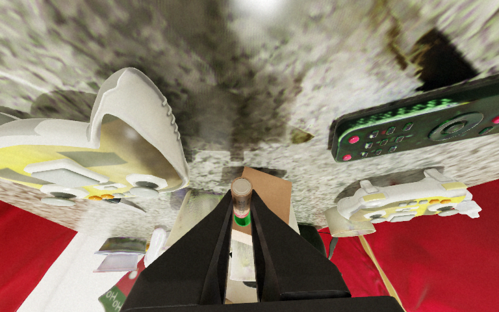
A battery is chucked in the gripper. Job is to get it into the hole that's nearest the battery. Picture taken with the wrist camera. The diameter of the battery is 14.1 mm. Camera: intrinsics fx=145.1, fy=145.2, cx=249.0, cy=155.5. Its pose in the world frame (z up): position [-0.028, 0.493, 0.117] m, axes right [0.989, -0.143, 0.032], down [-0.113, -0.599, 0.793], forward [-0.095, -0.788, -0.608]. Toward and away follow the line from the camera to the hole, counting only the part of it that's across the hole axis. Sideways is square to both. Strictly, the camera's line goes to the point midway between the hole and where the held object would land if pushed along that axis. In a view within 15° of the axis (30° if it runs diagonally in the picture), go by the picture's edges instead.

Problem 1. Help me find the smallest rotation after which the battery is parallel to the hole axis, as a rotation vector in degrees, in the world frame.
[0, 0, -10]

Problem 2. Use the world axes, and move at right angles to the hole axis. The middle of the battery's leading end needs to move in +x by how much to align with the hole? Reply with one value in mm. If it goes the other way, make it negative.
2.9

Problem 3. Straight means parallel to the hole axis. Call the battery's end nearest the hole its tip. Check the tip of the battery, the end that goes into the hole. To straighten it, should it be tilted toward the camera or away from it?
Toward the camera

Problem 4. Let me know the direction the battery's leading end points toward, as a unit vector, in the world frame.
[-0.19, -0.98, 0.00]

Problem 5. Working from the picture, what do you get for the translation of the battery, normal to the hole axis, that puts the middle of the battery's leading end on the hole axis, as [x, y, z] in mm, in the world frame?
[2.9, -1.1, 2.5]

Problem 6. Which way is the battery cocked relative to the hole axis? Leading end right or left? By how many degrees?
right, 8 deg
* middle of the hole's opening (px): (243, 216)
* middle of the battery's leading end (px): (241, 210)
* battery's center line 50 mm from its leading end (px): (241, 186)
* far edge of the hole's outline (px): (247, 209)
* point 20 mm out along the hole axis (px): (247, 210)
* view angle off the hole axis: 18 deg
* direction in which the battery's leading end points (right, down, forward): [-0.04, 0.61, 0.79]
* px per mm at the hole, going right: 1.1

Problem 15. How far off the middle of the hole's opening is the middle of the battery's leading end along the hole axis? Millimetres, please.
Hard to tell at this size: roughly 4 to 20 mm. A closer look would settle it.
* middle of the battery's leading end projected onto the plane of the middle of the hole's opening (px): (239, 213)
